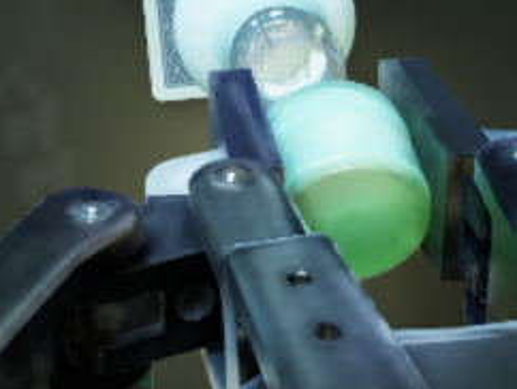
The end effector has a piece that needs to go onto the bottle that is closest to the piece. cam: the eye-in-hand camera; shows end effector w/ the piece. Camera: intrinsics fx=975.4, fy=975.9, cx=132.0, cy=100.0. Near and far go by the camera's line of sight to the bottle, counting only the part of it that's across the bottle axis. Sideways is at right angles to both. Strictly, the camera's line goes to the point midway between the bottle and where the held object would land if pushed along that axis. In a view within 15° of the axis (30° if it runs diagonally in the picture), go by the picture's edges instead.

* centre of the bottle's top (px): (298,87)
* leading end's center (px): (327,145)
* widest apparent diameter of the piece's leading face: 157 px
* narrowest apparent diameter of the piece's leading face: 124 px
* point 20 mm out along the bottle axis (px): (313,115)
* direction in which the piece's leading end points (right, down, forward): [-0.01, -0.53, 0.85]
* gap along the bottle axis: 32.4 mm
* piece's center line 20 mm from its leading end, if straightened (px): (349,186)
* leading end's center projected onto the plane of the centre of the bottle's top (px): (300,95)
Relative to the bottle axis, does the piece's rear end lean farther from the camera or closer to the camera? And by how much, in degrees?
farther, 16°
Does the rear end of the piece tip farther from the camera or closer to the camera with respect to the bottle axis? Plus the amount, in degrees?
farther, 16°
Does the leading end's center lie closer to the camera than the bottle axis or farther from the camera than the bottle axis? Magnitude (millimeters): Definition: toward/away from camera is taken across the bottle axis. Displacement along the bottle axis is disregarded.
farther, 1.7 mm
